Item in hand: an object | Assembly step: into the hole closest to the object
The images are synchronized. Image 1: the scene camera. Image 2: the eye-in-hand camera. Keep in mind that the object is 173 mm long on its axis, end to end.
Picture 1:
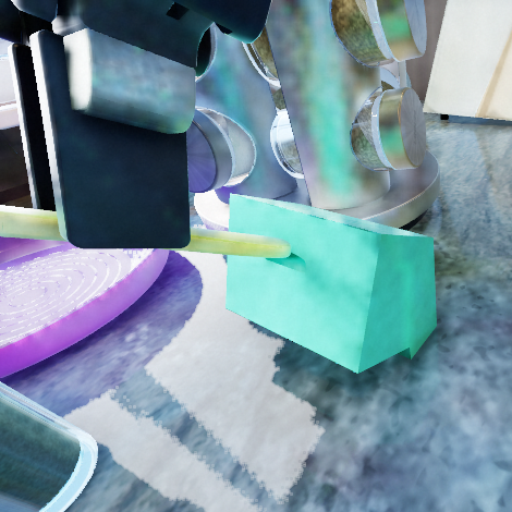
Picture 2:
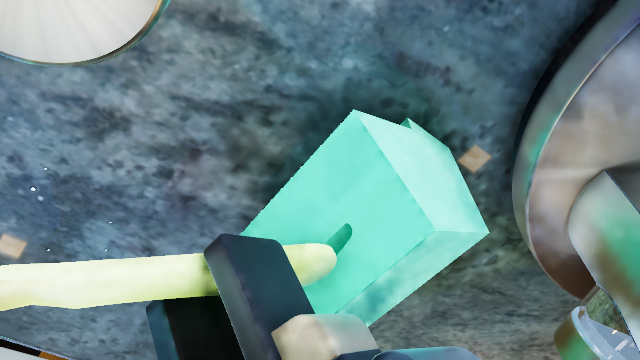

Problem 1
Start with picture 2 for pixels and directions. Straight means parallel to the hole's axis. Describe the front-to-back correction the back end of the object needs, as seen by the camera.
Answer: Leaning away from the camera

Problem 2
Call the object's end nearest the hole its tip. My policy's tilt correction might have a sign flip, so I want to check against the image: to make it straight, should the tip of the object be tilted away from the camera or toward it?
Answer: The tip should be tilted toward the camera.

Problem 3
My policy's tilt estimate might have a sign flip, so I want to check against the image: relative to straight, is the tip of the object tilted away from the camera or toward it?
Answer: The tip is tilted away from the camera.

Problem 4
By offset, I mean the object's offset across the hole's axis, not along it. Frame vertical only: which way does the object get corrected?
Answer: Toward the top

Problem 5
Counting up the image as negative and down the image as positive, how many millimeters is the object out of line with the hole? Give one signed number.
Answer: +6 mm
